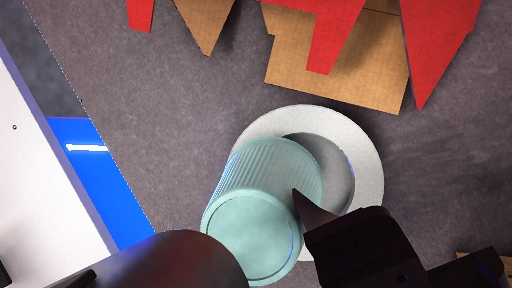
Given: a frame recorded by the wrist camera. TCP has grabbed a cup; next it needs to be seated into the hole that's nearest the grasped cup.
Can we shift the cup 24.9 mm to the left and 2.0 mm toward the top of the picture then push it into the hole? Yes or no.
No. That move goes the wrong way. Tilt the cup's tail end 2 degrees to the right and 4 degrees toward the top of the picture, pivoting on its leading end. Move the cup 24.9 mm to the right and 2.0 mm toward the top of the picture. Then push it straight in.
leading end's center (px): [272, 186]
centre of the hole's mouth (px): [302, 183]
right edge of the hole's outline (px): [355, 185]
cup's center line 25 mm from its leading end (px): [268, 195]
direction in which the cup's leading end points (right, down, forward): [0.16, -0.13, 0.98]

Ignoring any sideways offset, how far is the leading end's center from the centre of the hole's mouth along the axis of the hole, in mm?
Hard to tell from nearly end-on: probably 0 to 29 mm. A side view would settle it.
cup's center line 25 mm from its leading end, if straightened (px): [269, 193]
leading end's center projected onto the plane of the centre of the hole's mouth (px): [272, 185]
